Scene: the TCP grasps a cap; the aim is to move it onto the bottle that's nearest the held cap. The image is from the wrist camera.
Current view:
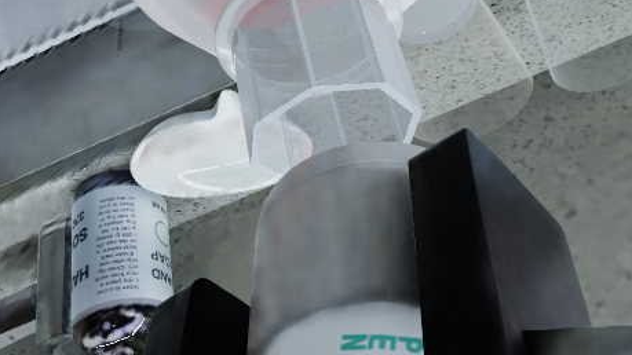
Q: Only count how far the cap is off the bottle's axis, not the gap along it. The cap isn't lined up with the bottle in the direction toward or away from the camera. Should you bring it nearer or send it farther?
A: Farther
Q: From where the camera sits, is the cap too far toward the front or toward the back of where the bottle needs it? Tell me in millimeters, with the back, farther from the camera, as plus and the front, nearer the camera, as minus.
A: -4.4 mm
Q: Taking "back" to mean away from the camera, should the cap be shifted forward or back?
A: back
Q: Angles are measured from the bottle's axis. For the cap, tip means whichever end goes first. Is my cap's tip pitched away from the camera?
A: Yes.
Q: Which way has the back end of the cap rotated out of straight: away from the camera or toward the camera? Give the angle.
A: Toward the camera, 20°
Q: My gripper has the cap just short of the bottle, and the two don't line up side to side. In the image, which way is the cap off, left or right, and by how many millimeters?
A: Right, 2.6 mm
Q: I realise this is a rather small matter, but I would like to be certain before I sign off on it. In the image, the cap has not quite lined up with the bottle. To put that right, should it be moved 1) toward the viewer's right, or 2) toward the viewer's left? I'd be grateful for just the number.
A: 2
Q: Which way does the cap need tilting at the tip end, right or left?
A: Left
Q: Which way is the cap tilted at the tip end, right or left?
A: Right
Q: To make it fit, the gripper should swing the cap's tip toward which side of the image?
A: Left
